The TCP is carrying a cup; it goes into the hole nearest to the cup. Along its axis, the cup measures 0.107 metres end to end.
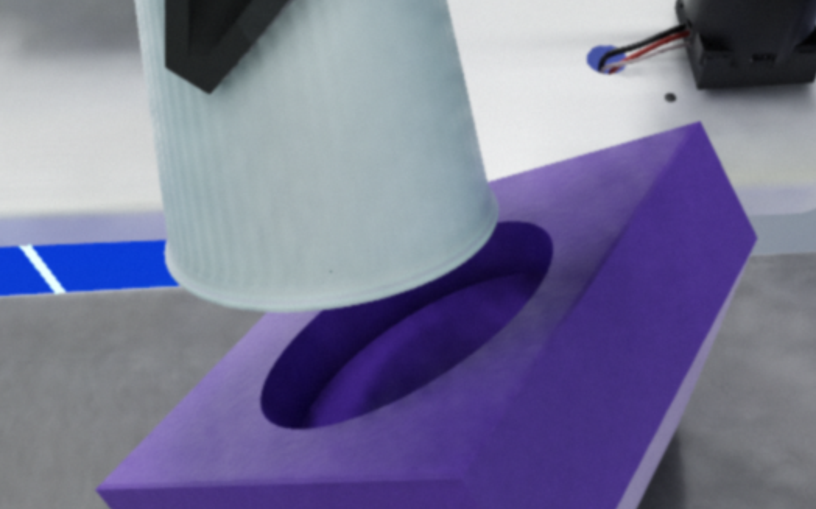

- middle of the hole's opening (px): (402, 316)
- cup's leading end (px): (332, 227)
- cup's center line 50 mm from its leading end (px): (298, 34)
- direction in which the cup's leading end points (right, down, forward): [0.13, 0.87, 0.48]
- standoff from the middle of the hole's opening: 33.1 mm
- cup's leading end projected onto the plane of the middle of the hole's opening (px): (399, 329)
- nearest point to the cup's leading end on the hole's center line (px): (338, 215)
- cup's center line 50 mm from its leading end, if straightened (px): (222, 56)

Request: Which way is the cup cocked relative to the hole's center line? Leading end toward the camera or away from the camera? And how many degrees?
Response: away, 13 degrees

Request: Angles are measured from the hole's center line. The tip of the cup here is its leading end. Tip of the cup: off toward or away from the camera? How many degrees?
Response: Away, 13°

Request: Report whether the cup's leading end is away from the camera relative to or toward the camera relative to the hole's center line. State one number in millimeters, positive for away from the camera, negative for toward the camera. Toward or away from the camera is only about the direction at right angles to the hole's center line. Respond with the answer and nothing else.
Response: -6.9

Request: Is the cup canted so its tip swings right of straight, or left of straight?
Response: Left

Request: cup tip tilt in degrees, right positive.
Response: -21
